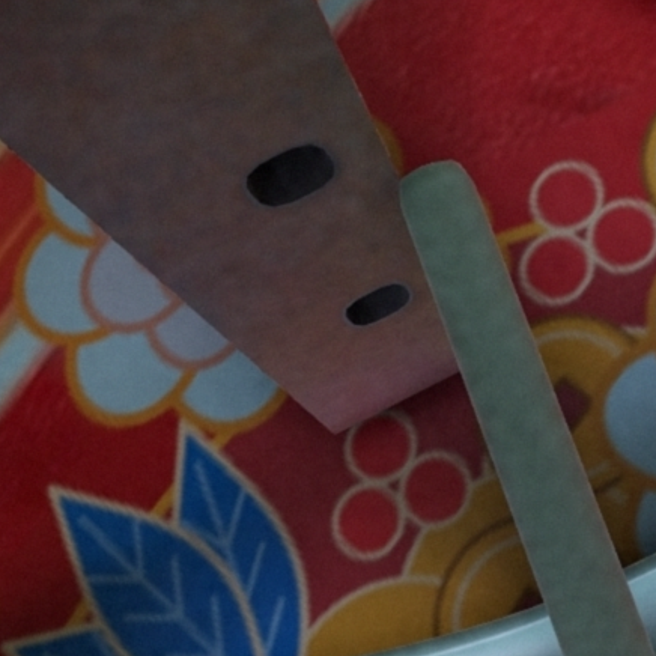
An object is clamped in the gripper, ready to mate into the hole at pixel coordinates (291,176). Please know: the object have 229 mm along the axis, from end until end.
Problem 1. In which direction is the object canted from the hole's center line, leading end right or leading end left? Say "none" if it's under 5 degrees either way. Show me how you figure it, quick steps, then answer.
Leading end at x=429, y=171
30 mm back along its center line: x=561, y=524
If it were straight, that would be at x=606, y=501
The difference has a component of 50.7 px left
At about 13.93 px/mm, that's 50.7 / 13.93 = 3.6 mm
Its rear end leans asin(3.6 / 30) = 7° that way, so its leading end points right
=> right
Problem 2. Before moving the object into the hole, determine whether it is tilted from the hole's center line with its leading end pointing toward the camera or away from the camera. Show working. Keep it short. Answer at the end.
If it were straight, the object would be seen about 60° from end-on
It's seen about 62° from end-on
Its rear end leans 62 - 60 = 2° away from the camera, so its leading end points toward the camera
=> toward
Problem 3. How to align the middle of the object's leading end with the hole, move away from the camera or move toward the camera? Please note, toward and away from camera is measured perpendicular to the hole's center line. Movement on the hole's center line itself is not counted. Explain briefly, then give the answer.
Leading end at x=429, y=171, hole at x=291, y=176
Gap along the axis ≈ 3.9 mm
Pushed straight in, it lands at x=408, y=133
Its miss has a component of 11.3 px away from the camera
Scale that way ≈ 7.21 px/mm
Offset = 11.3 / 7.21 = 1.6 mm
=> toward
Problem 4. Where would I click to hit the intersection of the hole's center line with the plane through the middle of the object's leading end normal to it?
x=311, y=216
